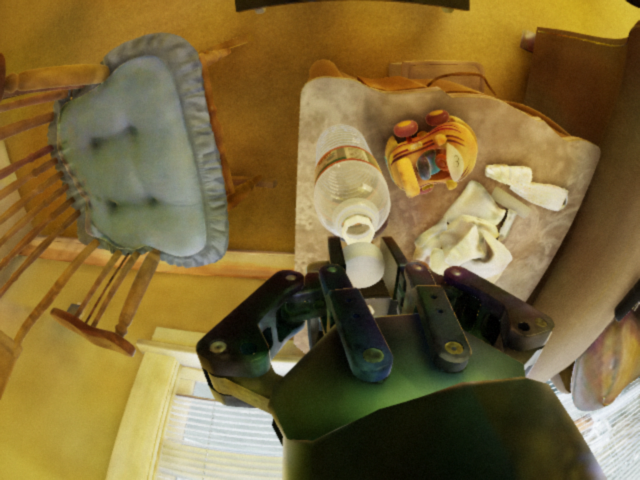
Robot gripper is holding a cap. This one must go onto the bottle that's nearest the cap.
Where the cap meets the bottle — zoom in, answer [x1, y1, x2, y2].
[300, 180, 400, 280]
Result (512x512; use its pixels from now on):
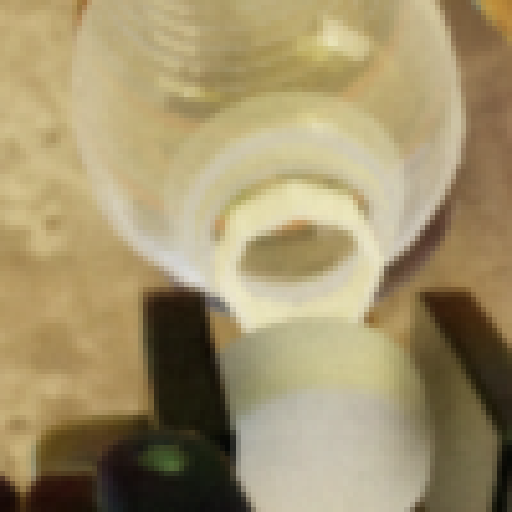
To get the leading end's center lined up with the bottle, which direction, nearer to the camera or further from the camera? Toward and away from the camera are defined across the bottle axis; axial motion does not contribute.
Further
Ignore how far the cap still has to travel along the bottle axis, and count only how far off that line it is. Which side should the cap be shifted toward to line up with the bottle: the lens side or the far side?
the far side
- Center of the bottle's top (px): (301, 279)
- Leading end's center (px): (304, 412)
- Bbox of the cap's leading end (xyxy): [185, 314, 423, 500]
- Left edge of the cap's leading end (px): (186, 435)
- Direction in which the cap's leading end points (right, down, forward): [-0.02, -0.58, 0.82]
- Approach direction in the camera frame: [-0.01, -0.60, 0.80]
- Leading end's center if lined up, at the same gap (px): (331, 442)
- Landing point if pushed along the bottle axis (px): (277, 250)
